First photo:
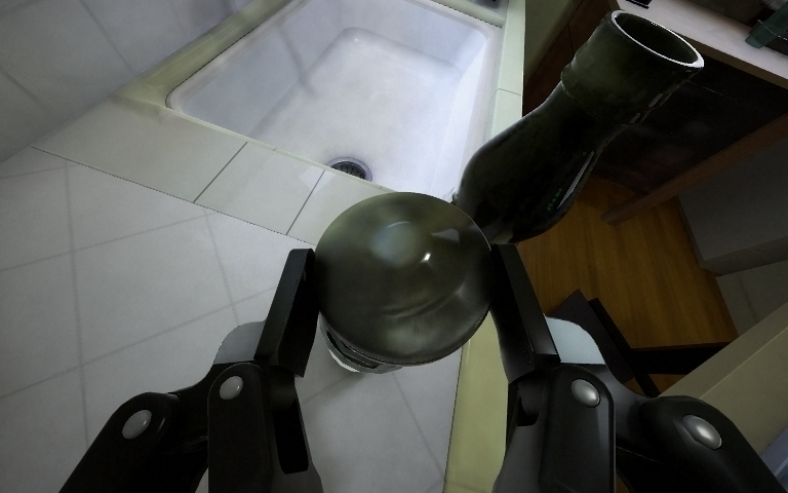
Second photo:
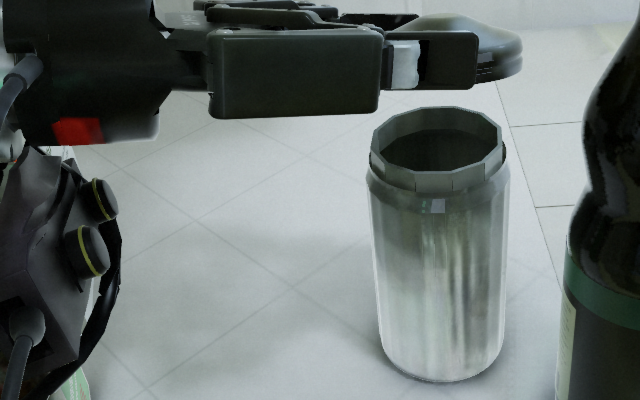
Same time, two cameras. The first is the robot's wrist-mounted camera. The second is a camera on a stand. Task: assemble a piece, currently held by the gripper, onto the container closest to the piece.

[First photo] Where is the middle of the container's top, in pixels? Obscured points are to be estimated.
[383, 300]

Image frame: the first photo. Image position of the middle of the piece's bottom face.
[402, 273]

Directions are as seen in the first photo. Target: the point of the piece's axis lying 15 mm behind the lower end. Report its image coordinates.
[401, 254]

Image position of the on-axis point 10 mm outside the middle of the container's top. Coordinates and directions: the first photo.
[386, 295]

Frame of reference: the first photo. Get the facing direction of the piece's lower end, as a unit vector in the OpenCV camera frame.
[0.05, 0.54, 0.84]

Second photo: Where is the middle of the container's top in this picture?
[435, 137]

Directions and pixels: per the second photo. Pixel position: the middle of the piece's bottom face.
[441, 69]

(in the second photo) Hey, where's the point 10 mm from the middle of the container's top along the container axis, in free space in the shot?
[435, 118]

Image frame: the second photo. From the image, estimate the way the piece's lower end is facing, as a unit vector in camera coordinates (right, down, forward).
[0.07, 0.93, 0.36]

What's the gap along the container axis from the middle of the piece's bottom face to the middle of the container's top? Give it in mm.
35.0 mm

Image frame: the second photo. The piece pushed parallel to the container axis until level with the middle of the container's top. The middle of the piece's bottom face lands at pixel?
[442, 138]

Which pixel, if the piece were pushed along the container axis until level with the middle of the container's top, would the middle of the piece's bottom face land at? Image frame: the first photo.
[387, 296]

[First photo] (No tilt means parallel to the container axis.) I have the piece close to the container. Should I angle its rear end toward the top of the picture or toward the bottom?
Bottom

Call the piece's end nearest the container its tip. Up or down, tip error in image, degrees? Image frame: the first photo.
Down 6°

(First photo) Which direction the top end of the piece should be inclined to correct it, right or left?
It should be inclined to the right.

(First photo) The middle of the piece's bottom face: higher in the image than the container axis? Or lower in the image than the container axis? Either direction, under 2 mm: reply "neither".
Higher

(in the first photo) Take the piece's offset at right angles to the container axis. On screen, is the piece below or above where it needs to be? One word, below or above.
above

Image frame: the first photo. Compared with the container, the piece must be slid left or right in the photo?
Left
